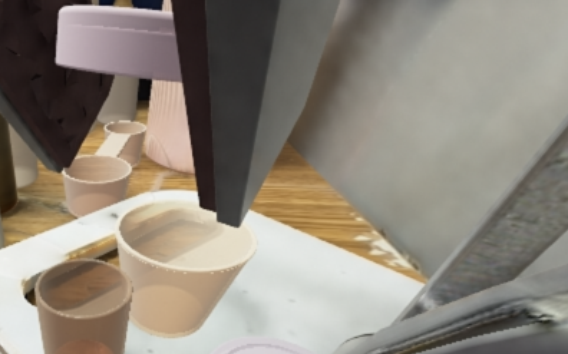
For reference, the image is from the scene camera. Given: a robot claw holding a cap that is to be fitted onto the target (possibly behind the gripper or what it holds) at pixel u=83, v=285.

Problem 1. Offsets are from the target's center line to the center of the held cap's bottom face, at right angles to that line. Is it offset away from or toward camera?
Toward

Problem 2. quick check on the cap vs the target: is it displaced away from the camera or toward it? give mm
toward the camera, 0.9 mm

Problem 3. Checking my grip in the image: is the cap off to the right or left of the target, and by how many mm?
Right, 8.0 mm

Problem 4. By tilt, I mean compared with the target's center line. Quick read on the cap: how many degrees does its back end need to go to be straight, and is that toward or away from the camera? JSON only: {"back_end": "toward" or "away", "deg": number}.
{"back_end": "toward", "deg": 8}

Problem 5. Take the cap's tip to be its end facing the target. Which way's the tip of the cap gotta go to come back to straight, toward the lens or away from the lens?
Away

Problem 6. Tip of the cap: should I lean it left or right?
Right.
